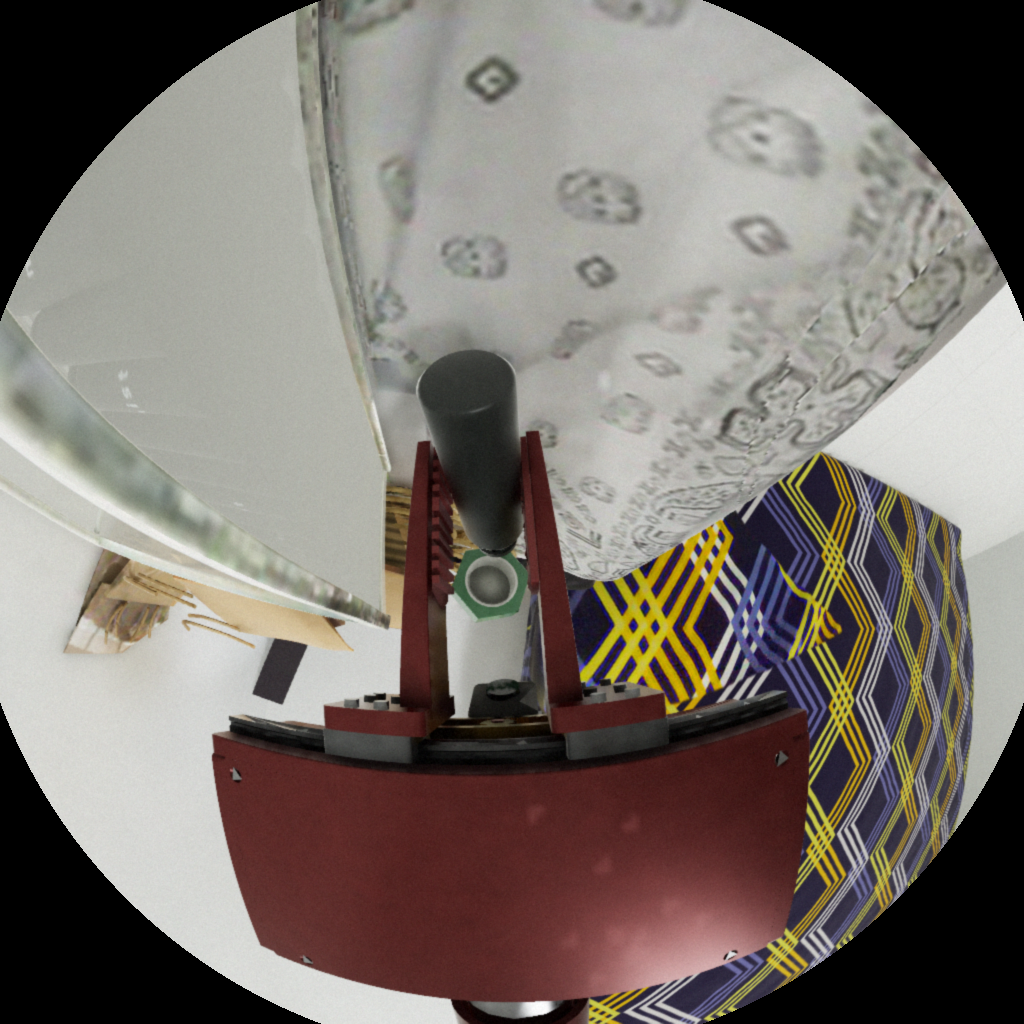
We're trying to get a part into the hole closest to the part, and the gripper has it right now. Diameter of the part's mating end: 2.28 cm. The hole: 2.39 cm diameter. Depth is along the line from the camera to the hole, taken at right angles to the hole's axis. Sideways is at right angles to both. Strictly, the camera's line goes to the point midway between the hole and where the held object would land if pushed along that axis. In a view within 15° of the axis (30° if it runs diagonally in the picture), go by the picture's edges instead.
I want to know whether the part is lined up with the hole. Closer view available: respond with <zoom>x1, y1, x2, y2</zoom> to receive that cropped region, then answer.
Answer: <zoom>430, 410, 670, 650</zoom>
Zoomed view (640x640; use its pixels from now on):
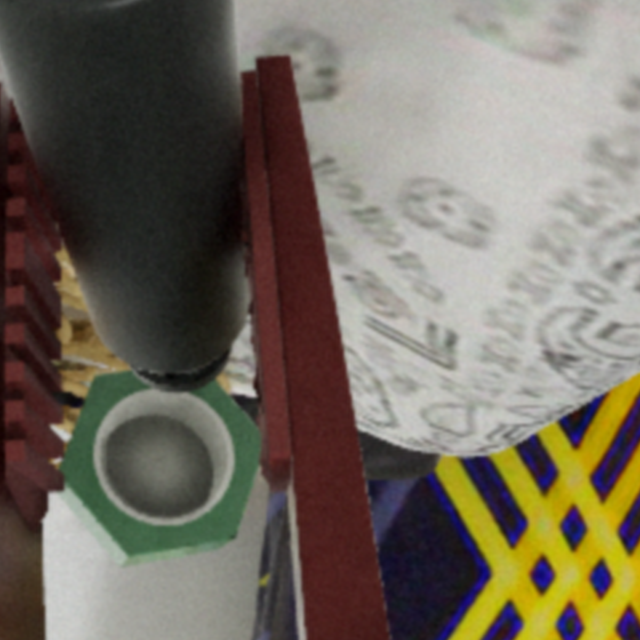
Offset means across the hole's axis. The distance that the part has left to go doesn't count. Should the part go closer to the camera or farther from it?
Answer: Closer
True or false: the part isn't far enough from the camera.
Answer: False
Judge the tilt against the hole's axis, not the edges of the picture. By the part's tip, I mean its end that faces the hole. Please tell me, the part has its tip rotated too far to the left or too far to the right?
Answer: Too far to the right.
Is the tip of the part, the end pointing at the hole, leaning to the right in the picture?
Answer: Yes
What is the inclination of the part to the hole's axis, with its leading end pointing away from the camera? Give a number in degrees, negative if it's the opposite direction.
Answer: 0
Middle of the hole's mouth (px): (164, 455)
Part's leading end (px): (179, 345)
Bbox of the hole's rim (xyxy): [100, 394, 227, 518]
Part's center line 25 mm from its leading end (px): (162, 267)
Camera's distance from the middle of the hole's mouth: 18.8 cm
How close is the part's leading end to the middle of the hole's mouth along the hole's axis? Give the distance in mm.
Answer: Unclear when looking along the axis: probably 26 to 46 mm. A side view would help.
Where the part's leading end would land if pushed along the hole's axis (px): (153, 403)
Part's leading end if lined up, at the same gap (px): (192, 408)
